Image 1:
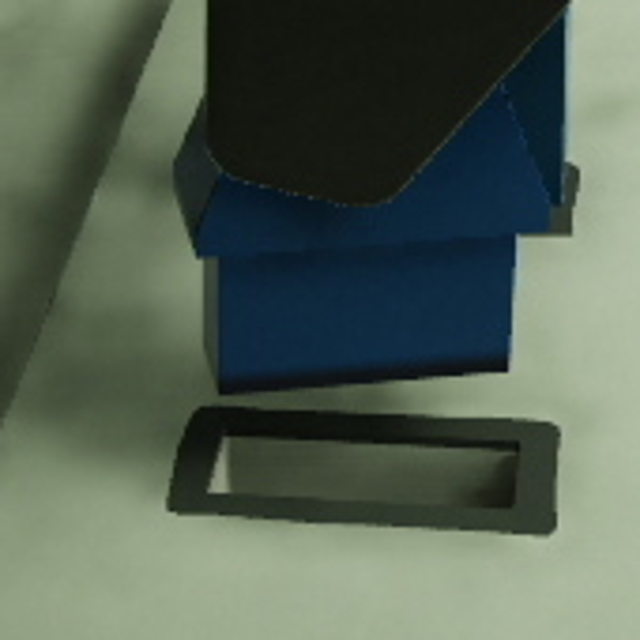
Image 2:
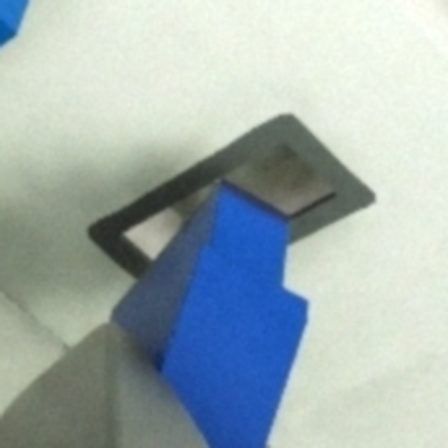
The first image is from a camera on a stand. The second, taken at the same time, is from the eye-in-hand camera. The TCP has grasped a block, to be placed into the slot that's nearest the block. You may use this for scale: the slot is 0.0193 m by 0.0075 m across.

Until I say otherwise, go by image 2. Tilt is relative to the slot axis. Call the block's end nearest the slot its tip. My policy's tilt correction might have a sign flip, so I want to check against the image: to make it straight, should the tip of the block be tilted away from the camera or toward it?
The tip should be tilted toward the camera.
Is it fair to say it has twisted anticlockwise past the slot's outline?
Yes
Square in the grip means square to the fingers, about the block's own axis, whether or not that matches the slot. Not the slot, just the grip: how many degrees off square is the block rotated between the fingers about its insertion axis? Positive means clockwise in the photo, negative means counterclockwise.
-13.4°
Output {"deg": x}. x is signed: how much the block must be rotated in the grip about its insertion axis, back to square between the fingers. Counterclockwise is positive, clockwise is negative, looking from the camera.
{"deg": -13.4}
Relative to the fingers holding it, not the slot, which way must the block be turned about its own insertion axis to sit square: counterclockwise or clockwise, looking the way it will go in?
Clockwise
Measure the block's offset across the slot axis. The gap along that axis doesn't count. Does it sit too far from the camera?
No.
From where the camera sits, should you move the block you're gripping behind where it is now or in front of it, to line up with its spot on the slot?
Behind
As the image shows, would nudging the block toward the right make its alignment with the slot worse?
No
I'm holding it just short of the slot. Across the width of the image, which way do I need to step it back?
To the right.
